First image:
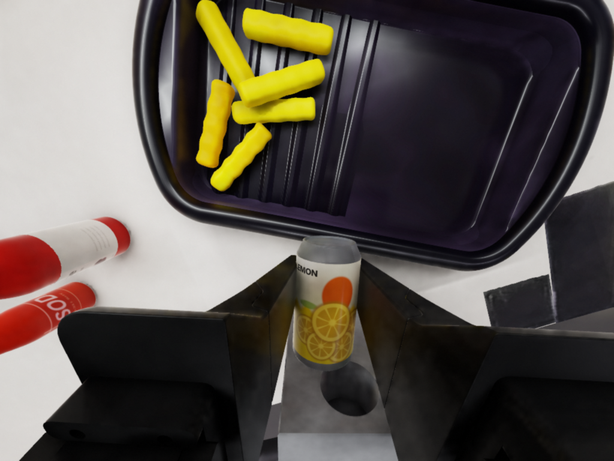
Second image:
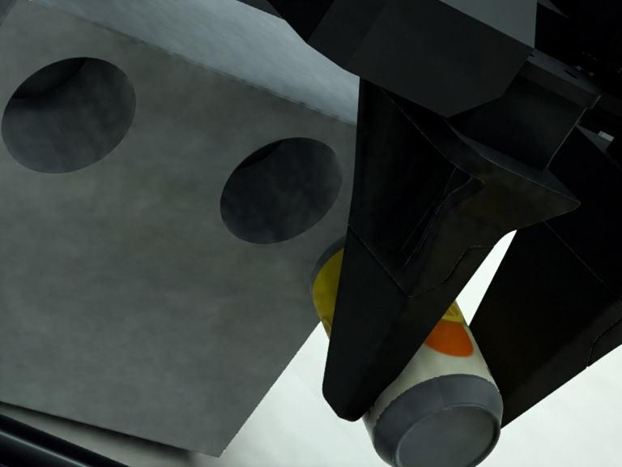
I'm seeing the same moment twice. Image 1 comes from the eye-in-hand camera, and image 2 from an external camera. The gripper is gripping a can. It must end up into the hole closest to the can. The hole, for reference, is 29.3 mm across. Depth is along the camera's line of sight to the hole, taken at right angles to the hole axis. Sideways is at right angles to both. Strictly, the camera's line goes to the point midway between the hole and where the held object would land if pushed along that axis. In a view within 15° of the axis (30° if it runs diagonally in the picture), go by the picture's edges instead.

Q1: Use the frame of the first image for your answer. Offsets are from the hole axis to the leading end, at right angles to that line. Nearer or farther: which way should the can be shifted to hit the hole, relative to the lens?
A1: Farther
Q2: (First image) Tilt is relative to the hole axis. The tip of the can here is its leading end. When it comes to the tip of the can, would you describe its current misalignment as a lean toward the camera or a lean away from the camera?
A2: Toward
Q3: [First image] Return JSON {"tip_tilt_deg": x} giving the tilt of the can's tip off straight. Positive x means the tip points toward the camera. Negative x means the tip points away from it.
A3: {"tip_tilt_deg": 7}
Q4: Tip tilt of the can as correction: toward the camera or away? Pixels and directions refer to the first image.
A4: As correction, the tip should be tilted 7° away from the camera.
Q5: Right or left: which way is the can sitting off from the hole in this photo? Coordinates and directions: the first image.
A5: left
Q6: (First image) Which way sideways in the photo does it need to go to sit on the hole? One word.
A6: right
